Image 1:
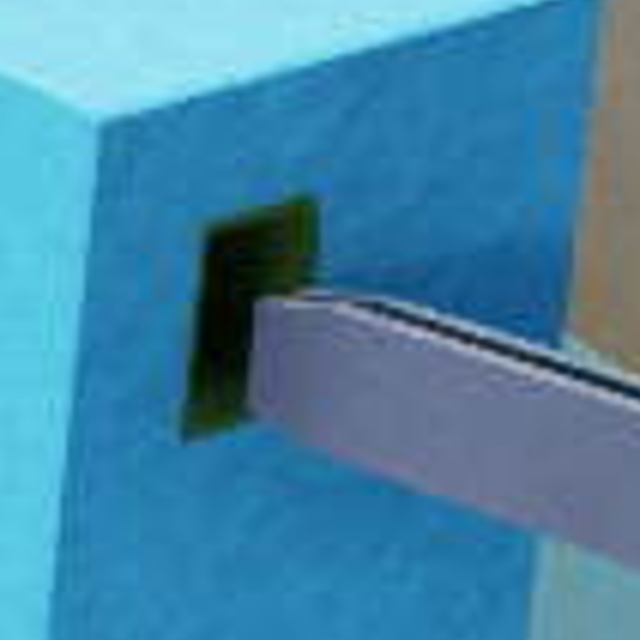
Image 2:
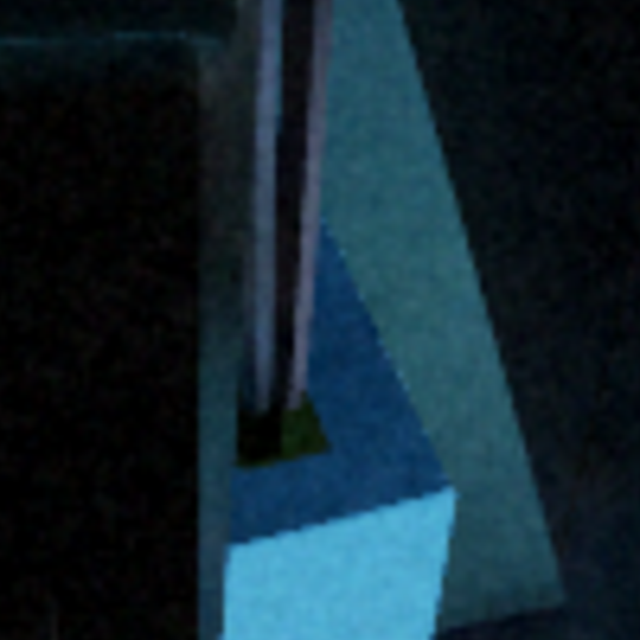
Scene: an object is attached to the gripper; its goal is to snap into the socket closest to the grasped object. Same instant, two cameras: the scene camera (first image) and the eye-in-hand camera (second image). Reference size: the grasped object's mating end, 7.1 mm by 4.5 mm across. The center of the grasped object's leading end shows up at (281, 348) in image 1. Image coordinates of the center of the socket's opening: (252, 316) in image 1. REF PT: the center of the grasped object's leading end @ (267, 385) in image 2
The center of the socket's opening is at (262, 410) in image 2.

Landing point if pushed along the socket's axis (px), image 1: (243, 329)
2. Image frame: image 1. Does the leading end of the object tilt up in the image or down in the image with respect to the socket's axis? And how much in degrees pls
5° down
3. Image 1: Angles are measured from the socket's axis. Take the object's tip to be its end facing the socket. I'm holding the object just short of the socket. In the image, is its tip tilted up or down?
Down
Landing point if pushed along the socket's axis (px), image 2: (266, 404)
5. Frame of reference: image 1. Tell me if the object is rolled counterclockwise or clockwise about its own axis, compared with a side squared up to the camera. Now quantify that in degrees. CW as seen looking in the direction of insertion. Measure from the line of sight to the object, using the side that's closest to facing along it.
21° counterclockwise
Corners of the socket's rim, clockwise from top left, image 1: (209, 235), (317, 204), (295, 396), (188, 428)
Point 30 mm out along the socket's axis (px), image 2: (270, 154)
